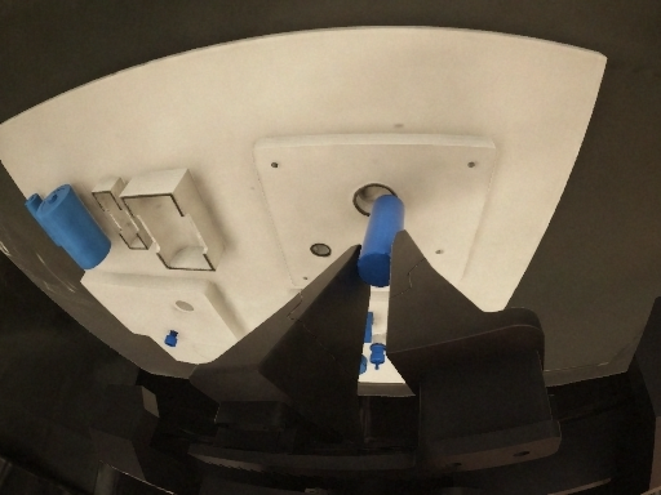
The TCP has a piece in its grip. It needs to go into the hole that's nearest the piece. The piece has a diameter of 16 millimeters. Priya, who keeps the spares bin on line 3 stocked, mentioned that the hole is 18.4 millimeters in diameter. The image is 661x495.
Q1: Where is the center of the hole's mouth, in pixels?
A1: (375, 201)
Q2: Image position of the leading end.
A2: (388, 209)
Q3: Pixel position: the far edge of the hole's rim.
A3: (375, 214)
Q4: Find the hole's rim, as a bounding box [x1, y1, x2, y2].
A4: [356, 186, 394, 214]
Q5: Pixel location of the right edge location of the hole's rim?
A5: (394, 201)
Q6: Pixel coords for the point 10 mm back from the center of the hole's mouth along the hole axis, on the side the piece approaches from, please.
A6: (375, 215)
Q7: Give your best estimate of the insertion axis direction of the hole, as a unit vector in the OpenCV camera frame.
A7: [0.11, -0.76, 0.64]
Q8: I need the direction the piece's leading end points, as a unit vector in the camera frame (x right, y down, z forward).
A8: [0.21, -0.53, 0.82]
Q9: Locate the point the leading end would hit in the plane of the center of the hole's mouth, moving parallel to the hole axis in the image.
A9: (388, 201)
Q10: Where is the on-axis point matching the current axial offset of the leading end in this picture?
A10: (375, 208)
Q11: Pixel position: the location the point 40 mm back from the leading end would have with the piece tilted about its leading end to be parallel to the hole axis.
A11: (388, 278)
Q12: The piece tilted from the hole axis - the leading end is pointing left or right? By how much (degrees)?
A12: right, 4.6°
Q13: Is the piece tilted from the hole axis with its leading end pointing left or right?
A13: right
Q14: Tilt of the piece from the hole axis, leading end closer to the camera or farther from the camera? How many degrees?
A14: farther, 16.8°
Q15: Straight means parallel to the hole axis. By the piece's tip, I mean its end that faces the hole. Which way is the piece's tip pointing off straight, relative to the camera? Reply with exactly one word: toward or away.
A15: away
